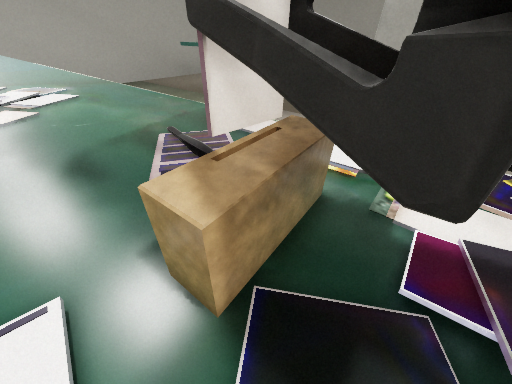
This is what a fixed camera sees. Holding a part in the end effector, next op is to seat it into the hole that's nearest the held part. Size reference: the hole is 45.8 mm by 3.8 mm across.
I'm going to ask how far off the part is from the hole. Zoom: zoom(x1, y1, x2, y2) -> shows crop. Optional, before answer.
zoom(120, 0, 340, 220)
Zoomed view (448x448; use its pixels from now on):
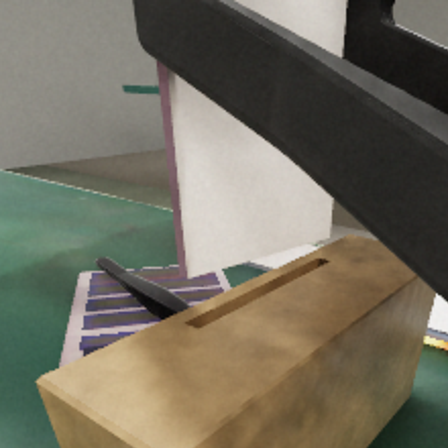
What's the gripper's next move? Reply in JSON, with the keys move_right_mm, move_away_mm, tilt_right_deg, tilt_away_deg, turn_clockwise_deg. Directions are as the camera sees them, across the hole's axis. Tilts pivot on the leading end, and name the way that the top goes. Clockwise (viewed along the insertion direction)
{"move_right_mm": 0.8, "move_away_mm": -6.6, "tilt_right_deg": 0, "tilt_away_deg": -3, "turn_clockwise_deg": -6}
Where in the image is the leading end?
(264, 254)
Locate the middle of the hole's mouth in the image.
(268, 287)
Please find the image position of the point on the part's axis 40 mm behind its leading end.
(267, 17)
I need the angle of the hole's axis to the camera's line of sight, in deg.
67°
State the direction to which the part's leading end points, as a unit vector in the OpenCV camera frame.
[-0.02, 0.84, 0.54]
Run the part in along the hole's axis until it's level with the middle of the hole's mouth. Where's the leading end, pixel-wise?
(264, 275)
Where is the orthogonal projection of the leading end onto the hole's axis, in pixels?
(268, 265)
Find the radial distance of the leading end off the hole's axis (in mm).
6.7 mm
